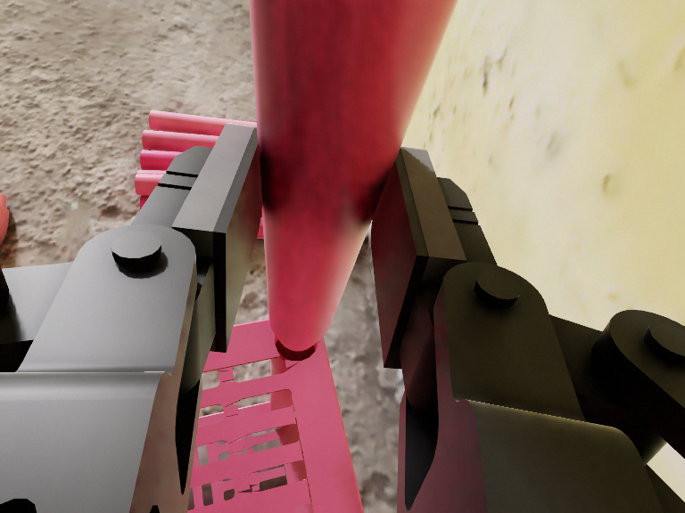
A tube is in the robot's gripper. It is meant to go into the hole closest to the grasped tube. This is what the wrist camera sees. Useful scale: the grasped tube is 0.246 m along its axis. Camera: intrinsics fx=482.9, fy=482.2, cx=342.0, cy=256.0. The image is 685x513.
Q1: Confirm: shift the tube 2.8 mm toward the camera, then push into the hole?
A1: No. That move goes the wrong way. Tilt the tube's upper end 3 degrees away from the camera, pivoting on its leading end. Shift the tube 2.8 mm away from the camera. Then push it straight in.
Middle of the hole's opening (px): (296, 339)
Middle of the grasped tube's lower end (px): (298, 331)
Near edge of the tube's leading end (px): (294, 351)
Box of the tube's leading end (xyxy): [277, 311, 318, 351]
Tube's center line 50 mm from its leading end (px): (303, 295)
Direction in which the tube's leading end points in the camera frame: [-0.12, 0.39, 0.91]
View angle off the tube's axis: 14 degrees
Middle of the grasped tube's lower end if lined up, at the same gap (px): (299, 325)
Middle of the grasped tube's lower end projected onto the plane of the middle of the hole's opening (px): (295, 344)
